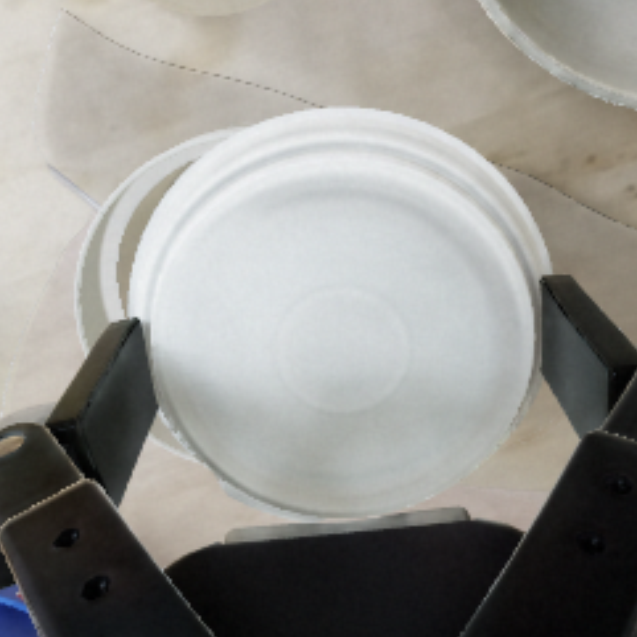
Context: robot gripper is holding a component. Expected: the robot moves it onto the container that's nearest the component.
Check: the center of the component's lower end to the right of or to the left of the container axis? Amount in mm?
18.4 mm right

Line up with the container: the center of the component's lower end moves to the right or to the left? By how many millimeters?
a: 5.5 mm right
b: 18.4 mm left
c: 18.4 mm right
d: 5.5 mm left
b

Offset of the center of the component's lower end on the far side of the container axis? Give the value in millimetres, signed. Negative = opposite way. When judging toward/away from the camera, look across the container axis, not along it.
-2.2

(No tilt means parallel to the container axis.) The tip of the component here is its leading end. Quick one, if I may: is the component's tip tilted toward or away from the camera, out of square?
Away

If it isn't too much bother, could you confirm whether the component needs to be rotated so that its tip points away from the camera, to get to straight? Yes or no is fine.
No

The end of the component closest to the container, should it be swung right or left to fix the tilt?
It should be swung left.
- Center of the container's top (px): (261, 317)
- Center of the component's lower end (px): (340, 333)
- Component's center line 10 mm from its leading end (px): (340, 349)
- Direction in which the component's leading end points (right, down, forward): [0.00, -0.26, 0.97]
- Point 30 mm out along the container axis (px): (259, 375)
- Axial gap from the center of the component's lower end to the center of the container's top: 18.7 mm
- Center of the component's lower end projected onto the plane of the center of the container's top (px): (332, 302)
